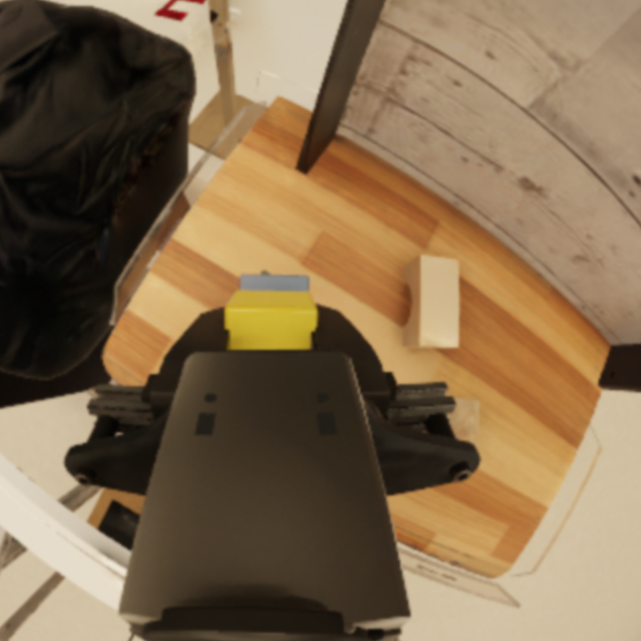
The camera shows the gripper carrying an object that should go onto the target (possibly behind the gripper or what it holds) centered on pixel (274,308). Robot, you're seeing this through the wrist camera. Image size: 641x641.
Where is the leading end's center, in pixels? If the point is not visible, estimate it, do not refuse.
x=272, y=327
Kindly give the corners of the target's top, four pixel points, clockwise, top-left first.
x=239, y=273, x=309, y=274, x=309, y=345, x=237, y=343
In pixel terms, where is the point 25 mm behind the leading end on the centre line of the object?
x=269, y=348
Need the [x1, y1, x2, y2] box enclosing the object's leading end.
[235, 289, 311, 363]
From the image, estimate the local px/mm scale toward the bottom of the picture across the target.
2.4
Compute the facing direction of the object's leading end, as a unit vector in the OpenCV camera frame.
[0.03, -0.24, 0.97]
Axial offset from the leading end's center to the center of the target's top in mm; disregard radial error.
Unclear when looking along the axis: about 1 to 17 mm. A side view would settle it.
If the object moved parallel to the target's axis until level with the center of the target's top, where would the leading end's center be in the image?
x=271, y=328
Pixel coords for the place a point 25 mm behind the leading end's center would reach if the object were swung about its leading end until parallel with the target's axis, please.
x=273, y=322
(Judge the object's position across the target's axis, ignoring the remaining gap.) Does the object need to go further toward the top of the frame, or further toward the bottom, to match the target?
Further toward the top
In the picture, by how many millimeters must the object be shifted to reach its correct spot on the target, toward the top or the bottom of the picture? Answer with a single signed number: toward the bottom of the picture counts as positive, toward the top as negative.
-8.2 mm
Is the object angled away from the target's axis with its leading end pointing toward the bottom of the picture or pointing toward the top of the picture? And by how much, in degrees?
up, 20 deg
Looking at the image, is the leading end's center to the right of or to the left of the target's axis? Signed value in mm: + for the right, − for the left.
-0.8
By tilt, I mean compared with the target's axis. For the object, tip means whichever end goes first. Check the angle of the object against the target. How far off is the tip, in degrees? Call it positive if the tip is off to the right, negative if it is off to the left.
+3°
